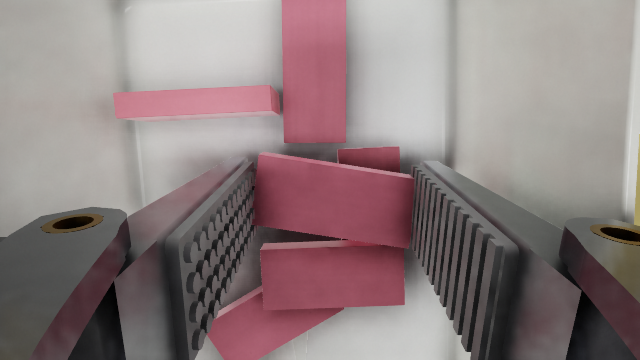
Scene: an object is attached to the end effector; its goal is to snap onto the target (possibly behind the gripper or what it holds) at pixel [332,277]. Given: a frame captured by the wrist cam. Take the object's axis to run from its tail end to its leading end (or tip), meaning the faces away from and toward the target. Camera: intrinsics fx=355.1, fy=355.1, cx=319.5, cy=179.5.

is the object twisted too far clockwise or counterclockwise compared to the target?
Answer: clockwise
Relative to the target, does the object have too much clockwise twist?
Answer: Yes.
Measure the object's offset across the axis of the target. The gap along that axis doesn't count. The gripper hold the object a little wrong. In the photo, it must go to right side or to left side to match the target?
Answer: Left side
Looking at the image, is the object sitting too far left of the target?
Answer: No
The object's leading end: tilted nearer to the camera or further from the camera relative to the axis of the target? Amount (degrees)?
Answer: 4.6° nearer
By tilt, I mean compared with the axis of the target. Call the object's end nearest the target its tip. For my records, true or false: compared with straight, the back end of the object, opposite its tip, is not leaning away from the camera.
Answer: False
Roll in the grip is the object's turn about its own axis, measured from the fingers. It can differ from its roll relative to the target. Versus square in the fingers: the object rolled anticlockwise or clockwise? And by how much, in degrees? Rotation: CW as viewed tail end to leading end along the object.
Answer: 7.9° clockwise
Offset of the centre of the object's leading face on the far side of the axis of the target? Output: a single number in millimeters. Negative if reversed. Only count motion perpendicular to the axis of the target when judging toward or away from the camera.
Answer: -26
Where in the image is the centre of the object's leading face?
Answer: [334, 196]
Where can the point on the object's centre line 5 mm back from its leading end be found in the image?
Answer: [335, 200]
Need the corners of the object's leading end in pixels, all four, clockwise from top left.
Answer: [263, 151], [416, 175], [403, 239], [254, 216]
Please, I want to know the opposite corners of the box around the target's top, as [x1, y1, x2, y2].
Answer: [258, 243, 405, 311]
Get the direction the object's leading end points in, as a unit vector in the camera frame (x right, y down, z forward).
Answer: [0.01, -0.19, 0.98]
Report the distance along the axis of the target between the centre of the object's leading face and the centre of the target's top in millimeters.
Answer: 4 mm
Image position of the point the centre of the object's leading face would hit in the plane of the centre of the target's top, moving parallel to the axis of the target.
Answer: [334, 194]
